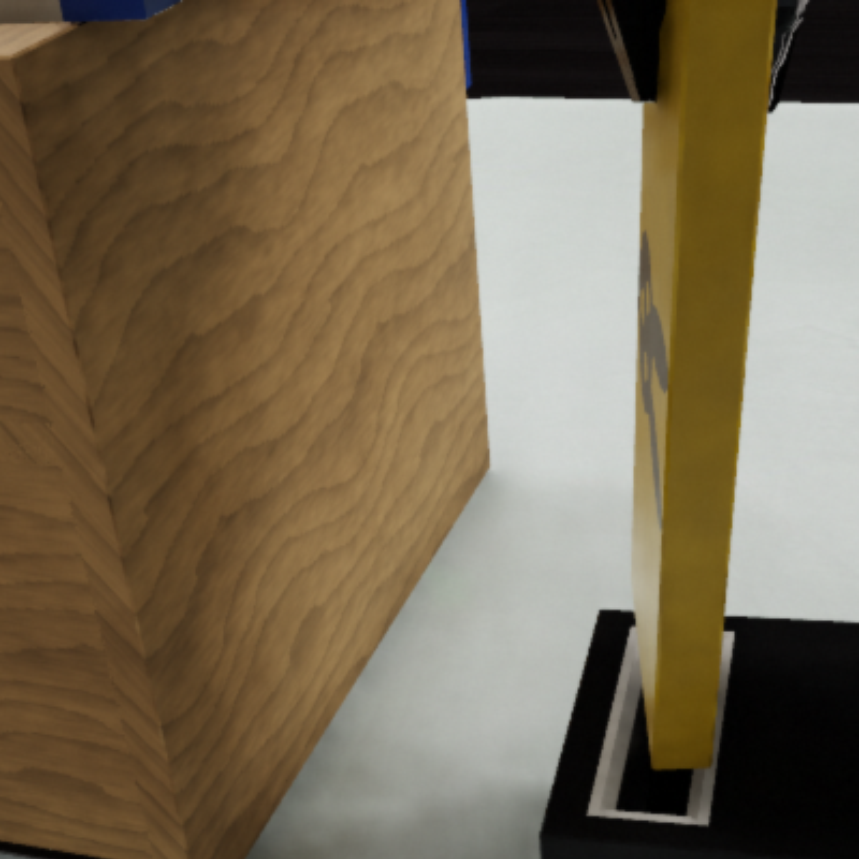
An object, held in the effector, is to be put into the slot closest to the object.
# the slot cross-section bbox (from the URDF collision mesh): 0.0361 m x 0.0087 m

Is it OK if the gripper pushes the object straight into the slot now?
No. Swing the object's tail end 11° further from the camera, pivoting on its leading end. Turn it 11° clockwise, as seen from its tail end. Shift the object 0.20 cm nearer to the camera. Then slide it straight in.
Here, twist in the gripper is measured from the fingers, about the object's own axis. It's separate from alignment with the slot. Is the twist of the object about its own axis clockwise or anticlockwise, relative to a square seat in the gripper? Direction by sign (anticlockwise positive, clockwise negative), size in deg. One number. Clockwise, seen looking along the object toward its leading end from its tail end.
0
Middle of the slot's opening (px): (666, 716)
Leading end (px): (668, 668)
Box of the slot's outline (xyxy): [603, 633, 720, 814]
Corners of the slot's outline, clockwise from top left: (642, 633), (720, 638), (694, 814), (603, 806)
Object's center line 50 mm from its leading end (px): (686, 327)
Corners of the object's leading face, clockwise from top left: (630, 578), (683, 575), (712, 770), (651, 772)
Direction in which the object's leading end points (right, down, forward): [0.10, 0.69, 0.72]
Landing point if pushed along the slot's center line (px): (668, 707)
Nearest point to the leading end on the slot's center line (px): (666, 677)
